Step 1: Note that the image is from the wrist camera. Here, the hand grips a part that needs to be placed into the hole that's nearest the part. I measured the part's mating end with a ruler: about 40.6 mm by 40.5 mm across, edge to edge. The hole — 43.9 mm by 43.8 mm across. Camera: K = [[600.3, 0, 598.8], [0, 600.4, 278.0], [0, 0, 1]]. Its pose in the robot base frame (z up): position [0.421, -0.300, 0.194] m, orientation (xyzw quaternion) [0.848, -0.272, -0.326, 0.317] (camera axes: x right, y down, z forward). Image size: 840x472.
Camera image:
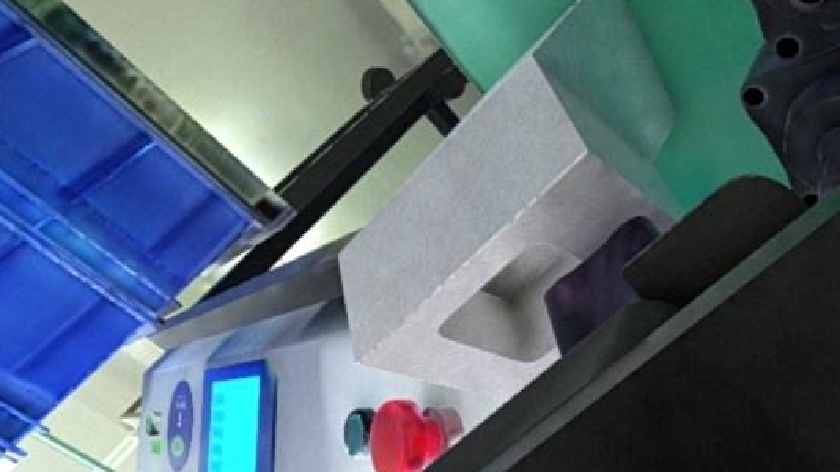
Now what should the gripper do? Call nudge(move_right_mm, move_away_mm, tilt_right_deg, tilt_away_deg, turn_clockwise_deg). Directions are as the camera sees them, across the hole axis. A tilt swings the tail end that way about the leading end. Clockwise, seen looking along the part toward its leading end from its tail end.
nudge(-27.6, 2.6, 1, 5, -1)

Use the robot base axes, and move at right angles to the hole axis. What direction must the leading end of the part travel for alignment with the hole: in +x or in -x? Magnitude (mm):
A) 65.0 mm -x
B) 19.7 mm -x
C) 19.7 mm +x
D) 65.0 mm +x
B

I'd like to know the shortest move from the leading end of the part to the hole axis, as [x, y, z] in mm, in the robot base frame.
[-19.7, 7.5, 18.1]

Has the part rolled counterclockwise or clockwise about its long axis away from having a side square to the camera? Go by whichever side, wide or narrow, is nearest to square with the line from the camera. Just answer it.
Counterclockwise

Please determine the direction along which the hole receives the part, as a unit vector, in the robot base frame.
[-0.47, 0.51, -0.72]

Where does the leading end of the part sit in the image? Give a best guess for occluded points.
(624,280)

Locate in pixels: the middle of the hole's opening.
(535,309)

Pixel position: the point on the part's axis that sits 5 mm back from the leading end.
(631,292)

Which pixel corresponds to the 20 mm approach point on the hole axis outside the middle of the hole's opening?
(556,363)

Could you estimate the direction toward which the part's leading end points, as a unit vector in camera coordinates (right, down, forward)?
[-0.33, -0.68, 0.65]

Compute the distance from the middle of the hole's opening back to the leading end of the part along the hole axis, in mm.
6.2

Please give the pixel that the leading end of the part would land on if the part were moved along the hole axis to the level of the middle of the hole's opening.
(616,265)

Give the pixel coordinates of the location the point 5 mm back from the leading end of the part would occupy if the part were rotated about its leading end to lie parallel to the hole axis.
(631,293)
